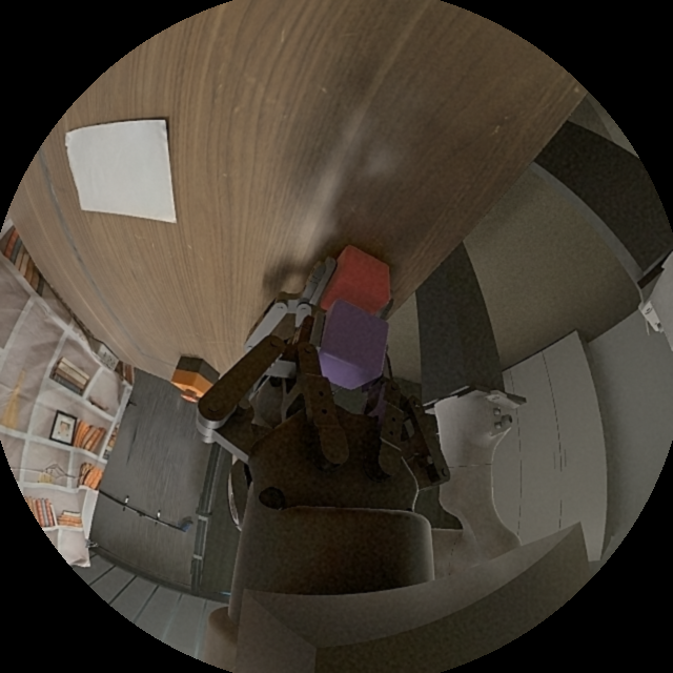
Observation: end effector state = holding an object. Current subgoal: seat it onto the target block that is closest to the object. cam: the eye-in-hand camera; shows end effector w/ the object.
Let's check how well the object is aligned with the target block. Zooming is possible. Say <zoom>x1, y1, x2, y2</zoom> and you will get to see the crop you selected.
<zoom>290, 240, 440, 390</zoom>
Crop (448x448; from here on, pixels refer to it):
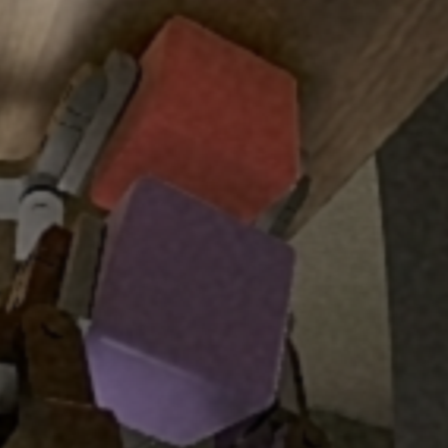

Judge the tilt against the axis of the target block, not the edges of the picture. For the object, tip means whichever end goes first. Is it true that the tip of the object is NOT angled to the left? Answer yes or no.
yes

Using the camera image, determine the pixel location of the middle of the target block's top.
(190, 193)

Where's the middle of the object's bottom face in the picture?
(184, 247)

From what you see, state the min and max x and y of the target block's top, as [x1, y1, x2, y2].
[87, 115, 300, 256]

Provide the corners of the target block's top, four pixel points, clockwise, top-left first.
(159, 115), (300, 183), (214, 256), (87, 204)

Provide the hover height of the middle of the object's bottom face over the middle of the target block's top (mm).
17.3 mm

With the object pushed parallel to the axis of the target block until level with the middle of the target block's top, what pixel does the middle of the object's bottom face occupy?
(190, 193)
